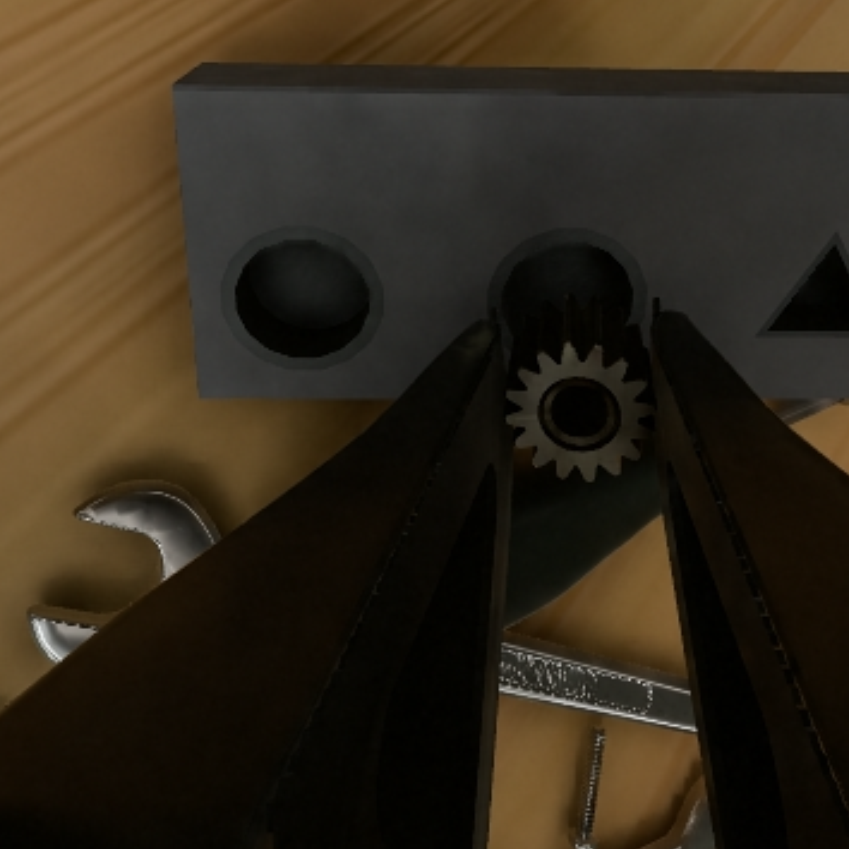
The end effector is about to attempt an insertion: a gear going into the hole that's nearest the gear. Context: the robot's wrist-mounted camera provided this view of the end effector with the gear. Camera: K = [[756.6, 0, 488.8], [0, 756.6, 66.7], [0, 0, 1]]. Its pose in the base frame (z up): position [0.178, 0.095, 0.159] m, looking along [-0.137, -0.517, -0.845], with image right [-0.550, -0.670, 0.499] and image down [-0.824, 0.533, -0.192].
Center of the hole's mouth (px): (567, 301)
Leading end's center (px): (579, 355)
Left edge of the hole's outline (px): (502, 315)
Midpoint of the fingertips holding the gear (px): (577, 353)
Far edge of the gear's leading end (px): (592, 416)
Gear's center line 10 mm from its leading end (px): (579, 399)
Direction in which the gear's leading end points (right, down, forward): [0.12, -0.18, 0.98]
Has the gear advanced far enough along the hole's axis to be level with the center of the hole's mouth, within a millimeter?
No
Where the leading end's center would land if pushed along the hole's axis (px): (567, 301)
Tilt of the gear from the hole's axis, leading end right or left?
Right
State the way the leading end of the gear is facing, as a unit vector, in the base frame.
[-0.06, -0.68, -0.73]
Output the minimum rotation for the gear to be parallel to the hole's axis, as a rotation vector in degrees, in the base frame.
[5, -6, 6]
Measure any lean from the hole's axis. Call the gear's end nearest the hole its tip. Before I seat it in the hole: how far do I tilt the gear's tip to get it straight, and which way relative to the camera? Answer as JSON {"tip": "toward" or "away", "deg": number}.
{"tip": "toward", "deg": 6}
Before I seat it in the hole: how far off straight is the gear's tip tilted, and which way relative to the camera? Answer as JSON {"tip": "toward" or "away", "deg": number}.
{"tip": "away", "deg": 6}
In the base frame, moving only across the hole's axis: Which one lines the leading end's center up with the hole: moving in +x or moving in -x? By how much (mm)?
0 mm
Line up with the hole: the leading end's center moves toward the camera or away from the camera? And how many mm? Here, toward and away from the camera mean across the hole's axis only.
0 mm
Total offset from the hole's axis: 0 mm
